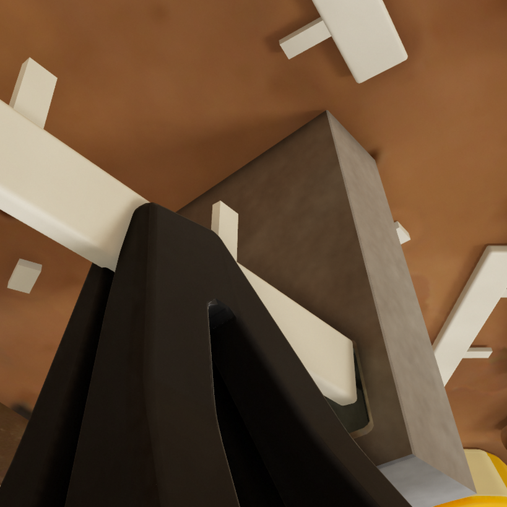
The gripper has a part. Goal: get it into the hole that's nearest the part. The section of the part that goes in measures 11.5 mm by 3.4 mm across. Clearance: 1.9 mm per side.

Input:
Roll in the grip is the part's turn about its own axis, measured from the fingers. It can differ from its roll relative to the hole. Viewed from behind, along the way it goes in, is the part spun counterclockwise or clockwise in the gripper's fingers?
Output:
clockwise
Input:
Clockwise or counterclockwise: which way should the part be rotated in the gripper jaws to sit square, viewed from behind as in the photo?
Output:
Counterclockwise
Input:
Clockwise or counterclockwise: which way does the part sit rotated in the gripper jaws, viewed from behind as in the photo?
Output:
Clockwise
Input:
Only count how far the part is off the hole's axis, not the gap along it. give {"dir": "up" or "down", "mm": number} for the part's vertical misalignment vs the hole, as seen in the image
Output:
{"dir": "up", "mm": 2.8}
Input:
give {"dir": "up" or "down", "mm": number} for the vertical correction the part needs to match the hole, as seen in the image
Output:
{"dir": "down", "mm": 2.8}
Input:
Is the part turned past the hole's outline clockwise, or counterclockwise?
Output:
clockwise
